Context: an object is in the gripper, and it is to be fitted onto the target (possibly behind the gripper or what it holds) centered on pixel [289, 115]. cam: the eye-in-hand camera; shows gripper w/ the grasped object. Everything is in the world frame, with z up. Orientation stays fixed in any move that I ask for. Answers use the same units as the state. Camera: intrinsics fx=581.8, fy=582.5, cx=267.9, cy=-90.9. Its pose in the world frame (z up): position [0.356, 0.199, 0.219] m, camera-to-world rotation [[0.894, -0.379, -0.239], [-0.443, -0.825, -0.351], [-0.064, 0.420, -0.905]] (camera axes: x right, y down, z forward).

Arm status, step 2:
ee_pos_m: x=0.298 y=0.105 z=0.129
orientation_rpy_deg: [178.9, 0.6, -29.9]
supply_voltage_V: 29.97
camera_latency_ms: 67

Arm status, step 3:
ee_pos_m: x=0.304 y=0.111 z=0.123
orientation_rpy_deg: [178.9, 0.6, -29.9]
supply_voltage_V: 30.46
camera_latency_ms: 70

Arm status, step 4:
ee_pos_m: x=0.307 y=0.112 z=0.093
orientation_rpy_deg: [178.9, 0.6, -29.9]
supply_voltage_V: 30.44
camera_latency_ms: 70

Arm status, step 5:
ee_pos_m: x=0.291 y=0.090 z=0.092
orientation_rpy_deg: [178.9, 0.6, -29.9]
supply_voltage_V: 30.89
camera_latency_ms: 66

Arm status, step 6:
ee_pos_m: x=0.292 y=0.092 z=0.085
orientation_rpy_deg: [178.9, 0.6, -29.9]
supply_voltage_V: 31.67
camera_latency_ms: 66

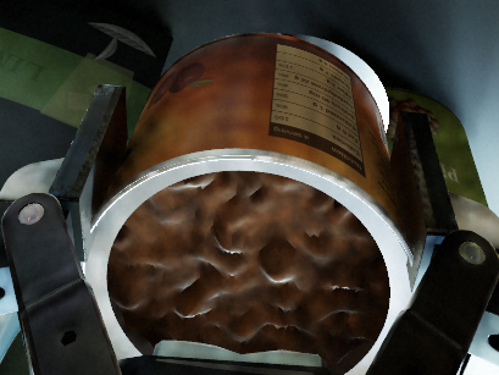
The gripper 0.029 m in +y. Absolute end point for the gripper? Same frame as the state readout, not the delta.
x=0.292 y=0.121 z=0.085
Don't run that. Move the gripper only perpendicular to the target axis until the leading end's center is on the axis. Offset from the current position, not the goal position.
x=0.009 y=-0.002 z=0.000
